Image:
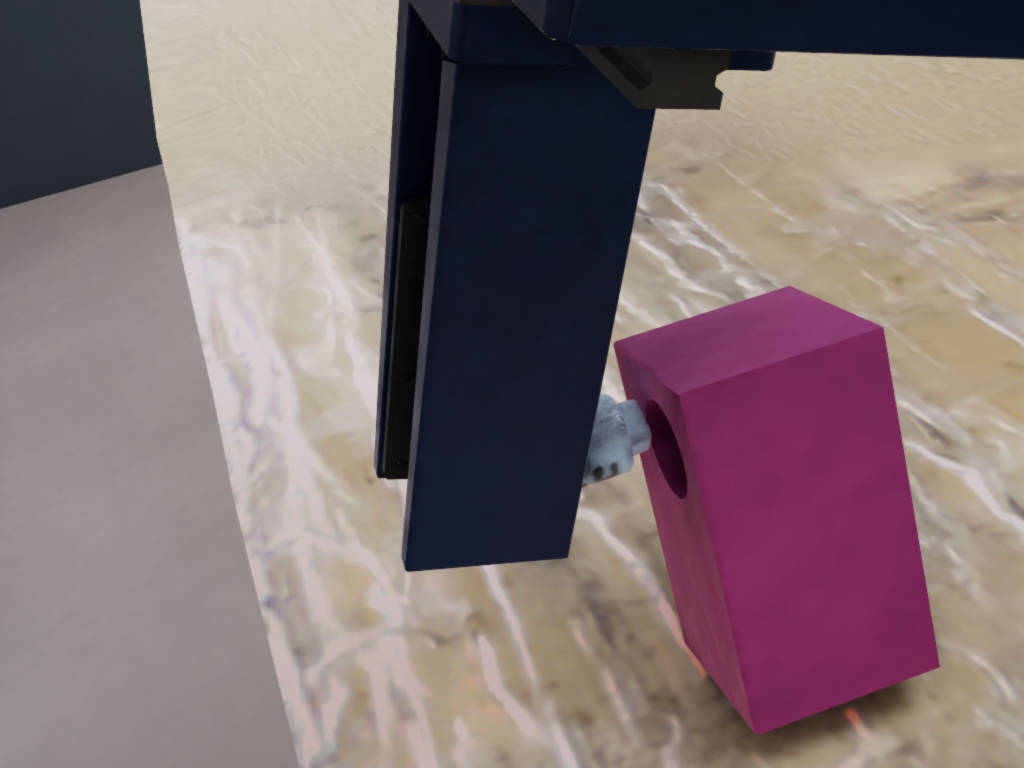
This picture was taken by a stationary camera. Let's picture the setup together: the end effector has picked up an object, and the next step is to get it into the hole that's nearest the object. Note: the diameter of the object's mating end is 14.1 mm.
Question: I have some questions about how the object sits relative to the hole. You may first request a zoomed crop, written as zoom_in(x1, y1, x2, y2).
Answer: zoom_in(480, 280, 760, 560)
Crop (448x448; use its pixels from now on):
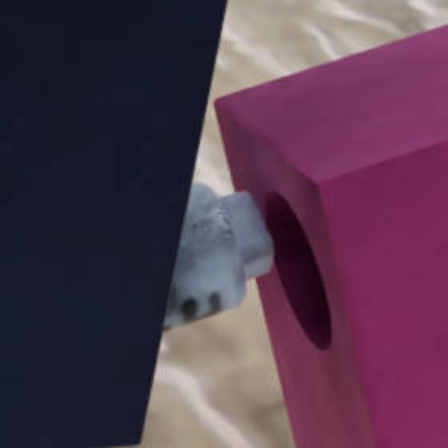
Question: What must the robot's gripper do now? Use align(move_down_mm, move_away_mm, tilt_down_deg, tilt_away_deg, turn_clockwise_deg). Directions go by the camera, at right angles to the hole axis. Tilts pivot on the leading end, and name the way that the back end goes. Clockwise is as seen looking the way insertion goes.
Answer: align(5.2, -3.1, 0, -1, 0)
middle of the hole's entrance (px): (297, 270)
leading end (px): (261, 229)
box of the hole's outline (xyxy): [264, 190, 331, 350]
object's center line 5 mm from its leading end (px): (216, 244)
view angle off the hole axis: 76°
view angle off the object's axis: 78°
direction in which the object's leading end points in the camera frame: [0.95, -0.30, 0.13]
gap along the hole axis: 1 mm
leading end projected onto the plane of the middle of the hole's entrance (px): (274, 225)
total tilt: 1°
